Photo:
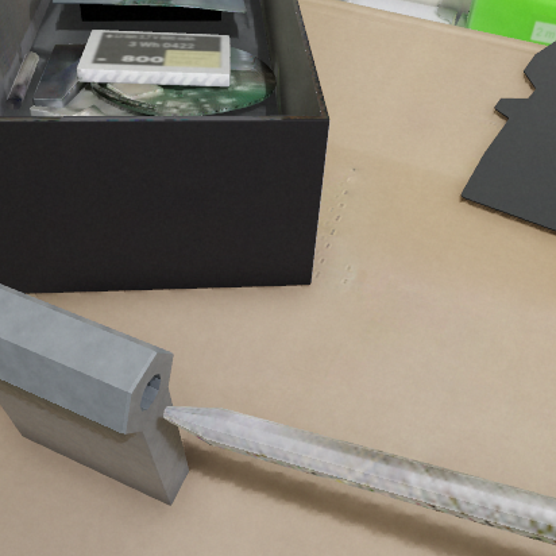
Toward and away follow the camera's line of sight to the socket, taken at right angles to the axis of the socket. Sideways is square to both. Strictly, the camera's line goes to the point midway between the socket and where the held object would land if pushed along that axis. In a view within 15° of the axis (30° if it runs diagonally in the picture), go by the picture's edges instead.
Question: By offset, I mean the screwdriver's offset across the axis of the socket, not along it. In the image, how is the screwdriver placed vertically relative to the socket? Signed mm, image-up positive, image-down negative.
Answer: -1.8 mm
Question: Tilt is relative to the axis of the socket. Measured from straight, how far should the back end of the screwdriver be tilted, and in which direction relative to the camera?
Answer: 7°, away from the camera
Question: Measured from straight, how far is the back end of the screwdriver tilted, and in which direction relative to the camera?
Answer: 7°, toward the camera
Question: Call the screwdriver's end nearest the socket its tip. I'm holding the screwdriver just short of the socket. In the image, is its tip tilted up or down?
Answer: Down
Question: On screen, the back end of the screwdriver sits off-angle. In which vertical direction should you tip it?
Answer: Down
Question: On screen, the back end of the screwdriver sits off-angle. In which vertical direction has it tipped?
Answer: Up
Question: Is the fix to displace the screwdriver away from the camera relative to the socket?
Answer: Yes
